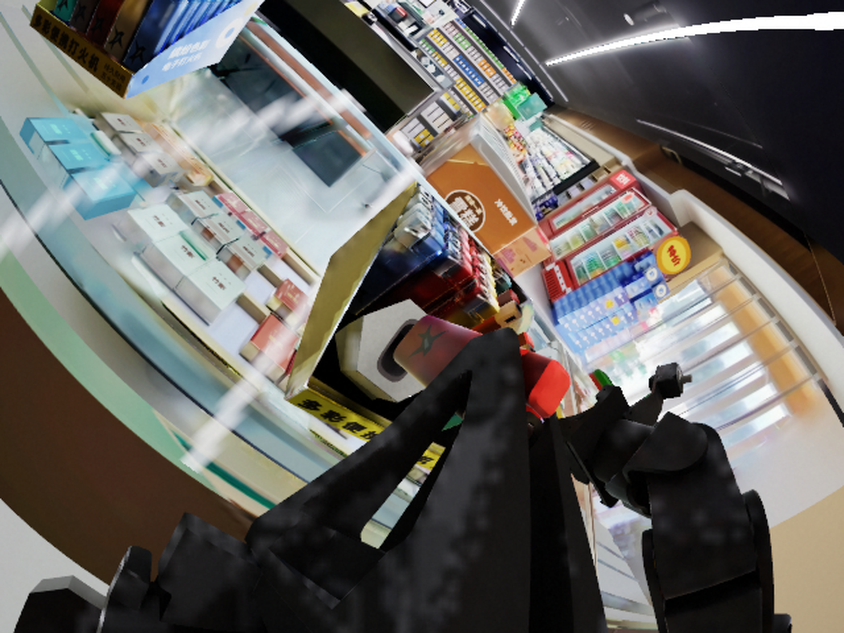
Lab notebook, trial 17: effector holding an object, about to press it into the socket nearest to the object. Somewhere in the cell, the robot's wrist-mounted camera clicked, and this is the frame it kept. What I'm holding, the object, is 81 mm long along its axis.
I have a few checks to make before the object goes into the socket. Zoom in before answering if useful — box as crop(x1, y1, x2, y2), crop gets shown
crop(330, 260, 470, 400)
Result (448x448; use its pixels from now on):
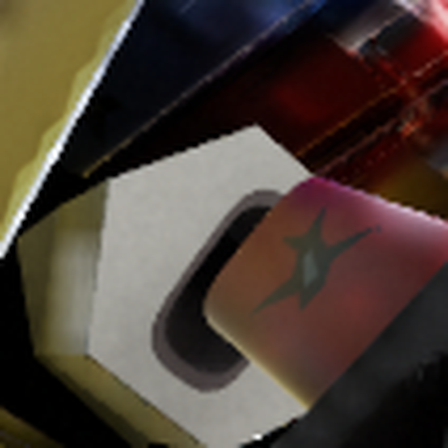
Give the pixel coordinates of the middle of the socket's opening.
(237, 289)
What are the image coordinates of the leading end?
(274, 257)
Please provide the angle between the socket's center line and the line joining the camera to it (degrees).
21 degrees
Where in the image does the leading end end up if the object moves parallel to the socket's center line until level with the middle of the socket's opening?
(216, 268)
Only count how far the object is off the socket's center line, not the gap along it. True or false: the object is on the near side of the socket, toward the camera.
True
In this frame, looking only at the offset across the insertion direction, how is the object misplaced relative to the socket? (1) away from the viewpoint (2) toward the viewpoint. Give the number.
2
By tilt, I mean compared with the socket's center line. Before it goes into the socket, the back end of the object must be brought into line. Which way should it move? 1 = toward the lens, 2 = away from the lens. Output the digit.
2
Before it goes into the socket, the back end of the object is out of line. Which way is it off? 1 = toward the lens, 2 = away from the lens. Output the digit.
1
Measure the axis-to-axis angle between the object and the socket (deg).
16 degrees
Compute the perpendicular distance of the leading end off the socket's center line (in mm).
4.4 mm
